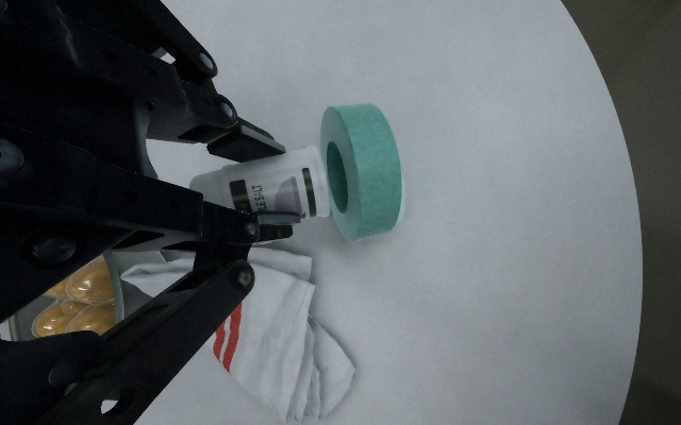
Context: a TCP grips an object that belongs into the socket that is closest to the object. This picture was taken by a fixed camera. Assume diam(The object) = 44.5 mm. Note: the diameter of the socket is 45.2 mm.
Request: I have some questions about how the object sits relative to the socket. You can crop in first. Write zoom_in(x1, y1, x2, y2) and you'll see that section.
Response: zoom_in(180, 50, 400, 270)
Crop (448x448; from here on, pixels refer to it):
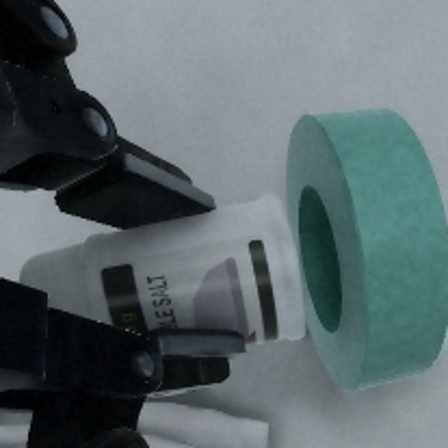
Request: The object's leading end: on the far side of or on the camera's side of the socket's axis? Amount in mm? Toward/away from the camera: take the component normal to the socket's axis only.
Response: Hard to tell from this view: somewhere between 6 mm to the camera's side and 6 mm to the far side. I'd look again from closer, or from another side.
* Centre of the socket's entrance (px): [317, 261]
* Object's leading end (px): [289, 267]
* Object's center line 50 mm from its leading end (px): [118, 297]
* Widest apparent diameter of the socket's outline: 150 px
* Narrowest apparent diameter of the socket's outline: 36 px
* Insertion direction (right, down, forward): [0.95, -0.20, 0.23]
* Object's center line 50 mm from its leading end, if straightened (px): [116, 296]
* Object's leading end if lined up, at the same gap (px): [291, 266]
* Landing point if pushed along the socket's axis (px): [315, 263]
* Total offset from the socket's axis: 3 mm
